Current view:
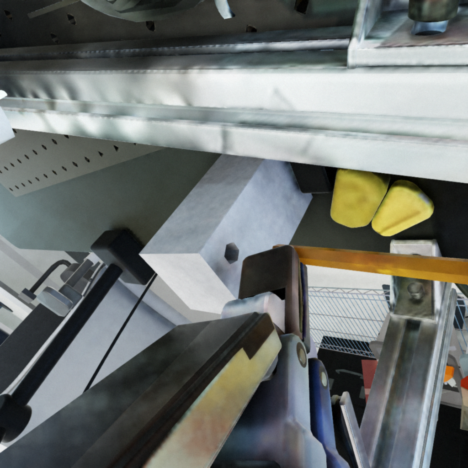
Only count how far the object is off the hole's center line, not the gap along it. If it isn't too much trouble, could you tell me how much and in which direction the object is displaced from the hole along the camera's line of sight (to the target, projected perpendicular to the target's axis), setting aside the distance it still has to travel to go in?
4.7 mm toward the camera
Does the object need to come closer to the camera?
No.
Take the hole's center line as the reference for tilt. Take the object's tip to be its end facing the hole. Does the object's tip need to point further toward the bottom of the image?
Yes
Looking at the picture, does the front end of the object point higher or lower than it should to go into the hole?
higher
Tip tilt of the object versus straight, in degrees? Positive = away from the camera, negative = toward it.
+3°
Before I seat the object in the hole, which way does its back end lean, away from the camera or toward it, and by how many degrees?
Toward the camera, by 3 degrees.
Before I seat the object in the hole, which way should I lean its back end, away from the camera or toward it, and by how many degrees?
Away from the camera, by 3 degrees.
